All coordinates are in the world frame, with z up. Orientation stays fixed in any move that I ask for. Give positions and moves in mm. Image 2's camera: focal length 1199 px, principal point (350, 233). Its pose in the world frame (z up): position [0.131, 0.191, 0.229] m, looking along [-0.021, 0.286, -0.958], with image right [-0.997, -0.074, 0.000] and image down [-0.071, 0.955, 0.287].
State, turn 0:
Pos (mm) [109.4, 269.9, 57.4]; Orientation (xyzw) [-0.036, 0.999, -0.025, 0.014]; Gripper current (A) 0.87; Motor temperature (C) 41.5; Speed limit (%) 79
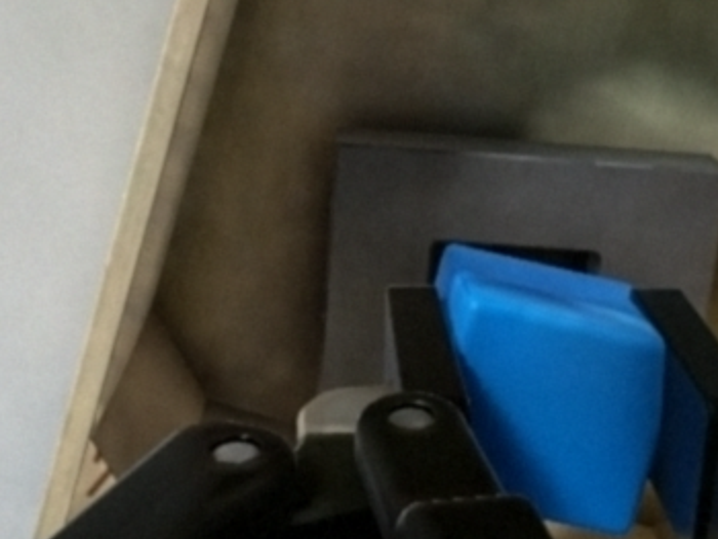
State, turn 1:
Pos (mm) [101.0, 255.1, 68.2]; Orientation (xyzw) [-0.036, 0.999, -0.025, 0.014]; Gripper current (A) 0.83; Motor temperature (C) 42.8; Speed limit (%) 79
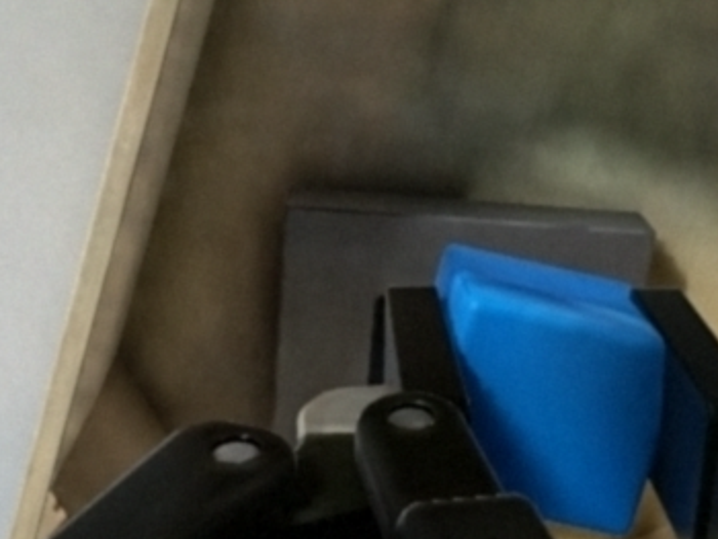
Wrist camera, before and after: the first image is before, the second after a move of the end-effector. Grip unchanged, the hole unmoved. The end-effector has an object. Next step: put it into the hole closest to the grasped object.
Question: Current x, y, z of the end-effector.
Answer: [101.0, 255.1, 68.2]
